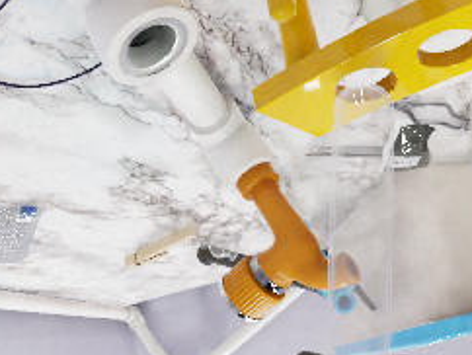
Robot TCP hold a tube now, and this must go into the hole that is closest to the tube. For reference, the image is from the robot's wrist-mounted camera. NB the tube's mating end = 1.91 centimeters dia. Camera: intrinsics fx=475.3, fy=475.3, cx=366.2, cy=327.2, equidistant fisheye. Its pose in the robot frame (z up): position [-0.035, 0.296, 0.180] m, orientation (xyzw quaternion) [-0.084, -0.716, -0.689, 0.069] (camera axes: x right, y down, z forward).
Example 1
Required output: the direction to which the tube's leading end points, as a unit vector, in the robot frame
[-0.24, -0.10, -0.97]
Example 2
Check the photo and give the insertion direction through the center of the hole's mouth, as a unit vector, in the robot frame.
[0.00, 0.00, -1.00]
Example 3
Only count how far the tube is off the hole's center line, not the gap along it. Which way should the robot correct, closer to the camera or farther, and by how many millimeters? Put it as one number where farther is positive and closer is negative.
+9.1 mm
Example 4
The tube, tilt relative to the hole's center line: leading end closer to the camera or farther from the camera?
closer
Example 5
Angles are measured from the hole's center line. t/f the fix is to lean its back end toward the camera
true
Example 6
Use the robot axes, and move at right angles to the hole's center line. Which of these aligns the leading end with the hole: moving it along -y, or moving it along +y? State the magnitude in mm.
9.0 mm +y
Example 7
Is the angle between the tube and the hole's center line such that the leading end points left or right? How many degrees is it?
14° right
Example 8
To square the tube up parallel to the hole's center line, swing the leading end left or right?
left
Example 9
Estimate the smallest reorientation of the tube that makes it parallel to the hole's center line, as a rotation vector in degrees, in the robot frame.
[6, -14, 0]
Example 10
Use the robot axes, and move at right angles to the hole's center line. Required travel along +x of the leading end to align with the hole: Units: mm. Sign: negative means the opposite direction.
-1.5
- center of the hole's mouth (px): (366, 86)
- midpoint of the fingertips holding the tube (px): (357, 343)
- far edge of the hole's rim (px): (370, 100)
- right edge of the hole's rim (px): (397, 78)
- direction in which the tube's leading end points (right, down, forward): [0.02, -1.00, -0.07]
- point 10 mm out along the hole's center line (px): (372, 109)
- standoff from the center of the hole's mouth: 4.7 mm
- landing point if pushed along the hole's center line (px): (361, 73)
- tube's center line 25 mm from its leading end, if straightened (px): (381, 150)
